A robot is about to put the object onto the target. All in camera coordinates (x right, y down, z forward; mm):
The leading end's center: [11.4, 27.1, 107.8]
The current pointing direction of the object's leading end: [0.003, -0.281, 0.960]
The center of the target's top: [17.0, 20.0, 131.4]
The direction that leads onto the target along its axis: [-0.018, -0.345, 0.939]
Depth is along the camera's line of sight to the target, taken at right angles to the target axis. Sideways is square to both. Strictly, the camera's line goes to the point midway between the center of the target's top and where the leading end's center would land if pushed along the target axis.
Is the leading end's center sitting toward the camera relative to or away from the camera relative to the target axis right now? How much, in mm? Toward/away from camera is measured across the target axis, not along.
Toward, 2.9 mm
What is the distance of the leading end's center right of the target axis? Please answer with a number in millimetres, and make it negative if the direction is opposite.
-5.5
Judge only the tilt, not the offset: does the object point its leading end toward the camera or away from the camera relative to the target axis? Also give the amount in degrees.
Away, 4°
